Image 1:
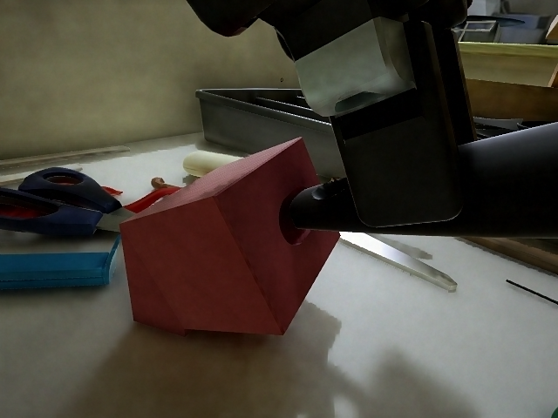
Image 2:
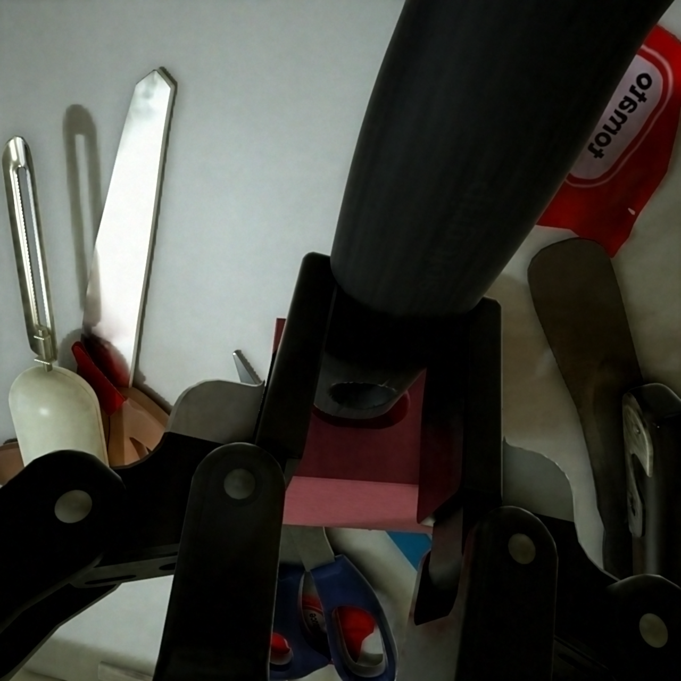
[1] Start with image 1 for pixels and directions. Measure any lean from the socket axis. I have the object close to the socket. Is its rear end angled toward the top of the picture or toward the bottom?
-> Bottom
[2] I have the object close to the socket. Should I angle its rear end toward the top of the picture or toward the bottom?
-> Top
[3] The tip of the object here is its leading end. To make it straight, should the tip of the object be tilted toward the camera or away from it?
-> The tip should be tilted 5° toward the camera.
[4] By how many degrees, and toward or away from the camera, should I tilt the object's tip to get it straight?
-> 5 degrees, toward the camera.
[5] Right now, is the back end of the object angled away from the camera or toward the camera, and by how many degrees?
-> Toward the camera, 5 degrees
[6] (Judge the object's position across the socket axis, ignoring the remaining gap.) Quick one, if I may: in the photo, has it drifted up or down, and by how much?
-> Up, 2.0 mm
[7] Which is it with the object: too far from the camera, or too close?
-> Too far from the camera, 1.8 mm.
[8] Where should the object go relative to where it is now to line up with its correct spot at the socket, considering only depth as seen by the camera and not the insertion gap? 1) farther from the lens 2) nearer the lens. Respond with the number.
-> 2
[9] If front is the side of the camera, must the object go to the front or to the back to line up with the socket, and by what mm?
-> To the front, 1.8 mm.
